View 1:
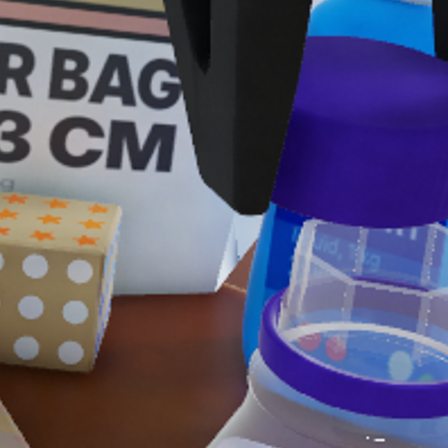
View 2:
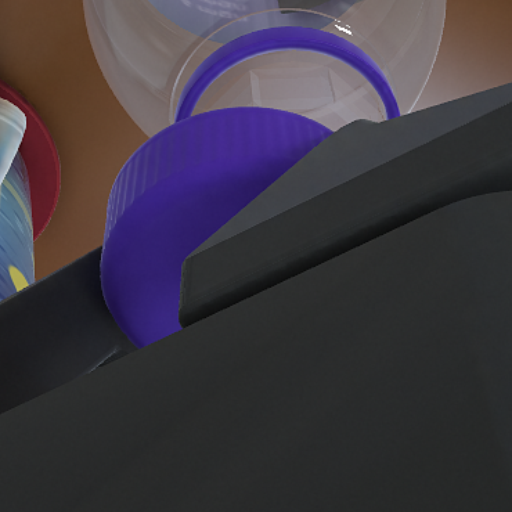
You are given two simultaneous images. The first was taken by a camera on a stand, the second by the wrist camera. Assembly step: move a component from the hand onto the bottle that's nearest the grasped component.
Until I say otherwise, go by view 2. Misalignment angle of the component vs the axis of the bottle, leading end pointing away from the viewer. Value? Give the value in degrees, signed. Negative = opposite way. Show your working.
Leading end at [243, 217]
10 mm back along its center line: [248, 278]
If it were straight, that would be at [246, 270]
The difference has a component of 9.1 px away from the viewer
At about 7.94 px/mm, that's 9.1 / 7.94 = 1.1 mm
Its tail end leans asin(1.1 / 10) = 6° that way, so its leading end points toward the viewer
Answer: -6
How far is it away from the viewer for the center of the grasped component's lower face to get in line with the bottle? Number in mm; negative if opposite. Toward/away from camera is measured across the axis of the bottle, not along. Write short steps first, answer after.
View 2: leading end at [243, 217], bottle at [294, 184]
View 1: leading end at [352, 168], bottle at [394, 250]
Let g be the gap along the axis, d the offset away from view 2's camera, and s the offset to the right in view 2
s ≈ -6.3 mm
In view 2 it looks 2.8 mm out along the axis: 0.52 g + 0.85 d + 0.04 s = 2.8
In view 1 it looks 8.6 mm out along the axis: 0.93 g - 0.37 d + 0.03 s = 8.6
Solving: g = 8.7 mm, d = -1.8 mm
Answer: 1.8
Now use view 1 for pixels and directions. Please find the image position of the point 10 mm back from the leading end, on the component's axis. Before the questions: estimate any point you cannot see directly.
[365, 90]
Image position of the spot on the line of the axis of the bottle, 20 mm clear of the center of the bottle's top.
[420, 88]
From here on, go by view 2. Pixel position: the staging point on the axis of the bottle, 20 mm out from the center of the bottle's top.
[310, 284]
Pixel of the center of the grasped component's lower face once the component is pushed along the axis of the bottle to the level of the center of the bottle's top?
[240, 177]
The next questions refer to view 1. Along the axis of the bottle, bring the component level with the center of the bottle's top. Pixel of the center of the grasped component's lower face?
[342, 237]
